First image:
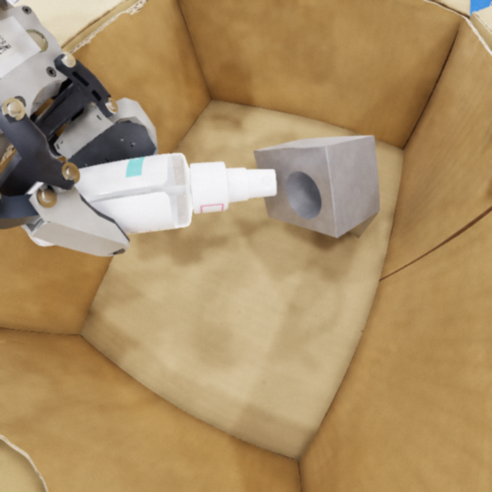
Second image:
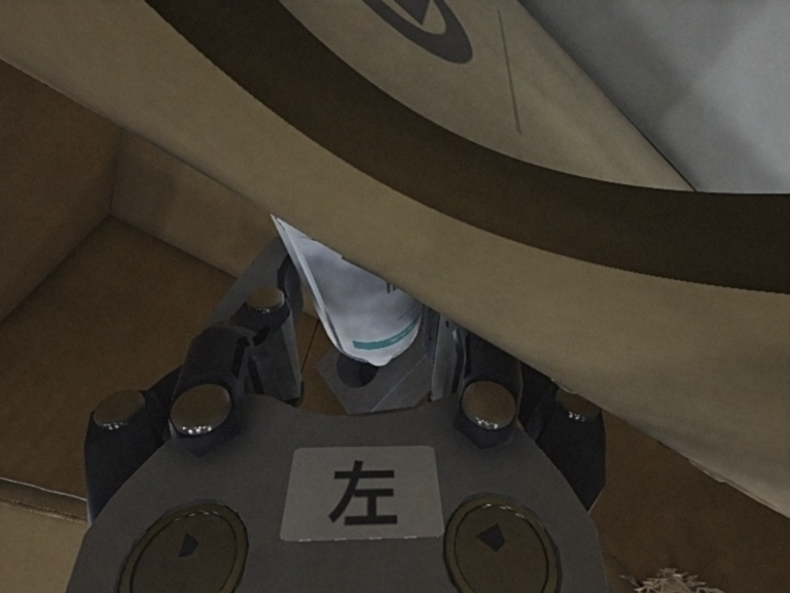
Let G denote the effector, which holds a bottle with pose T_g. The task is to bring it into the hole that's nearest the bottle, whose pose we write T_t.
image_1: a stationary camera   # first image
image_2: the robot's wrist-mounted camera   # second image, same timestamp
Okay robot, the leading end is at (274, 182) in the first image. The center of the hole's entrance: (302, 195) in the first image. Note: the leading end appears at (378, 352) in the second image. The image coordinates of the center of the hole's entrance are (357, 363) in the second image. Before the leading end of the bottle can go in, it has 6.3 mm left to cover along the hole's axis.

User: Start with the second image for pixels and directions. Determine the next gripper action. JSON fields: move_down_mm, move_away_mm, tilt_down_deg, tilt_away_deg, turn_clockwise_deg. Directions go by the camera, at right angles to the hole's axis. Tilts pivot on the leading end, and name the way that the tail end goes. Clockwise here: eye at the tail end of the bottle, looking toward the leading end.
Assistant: {"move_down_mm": 9.7, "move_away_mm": 13.0, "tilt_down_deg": 13, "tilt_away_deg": 19, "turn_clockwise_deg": 0}
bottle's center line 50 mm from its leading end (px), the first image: (182, 189)
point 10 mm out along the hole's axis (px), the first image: (288, 201)
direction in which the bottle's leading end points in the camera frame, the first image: [0.98, -0.11, 0.17]
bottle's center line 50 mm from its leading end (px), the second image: (373, 316)
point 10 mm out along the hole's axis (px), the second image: (348, 359)
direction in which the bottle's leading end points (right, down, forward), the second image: [0.01, 0.43, 0.90]
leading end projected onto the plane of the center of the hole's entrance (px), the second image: (383, 355)
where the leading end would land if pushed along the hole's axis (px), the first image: (283, 179)
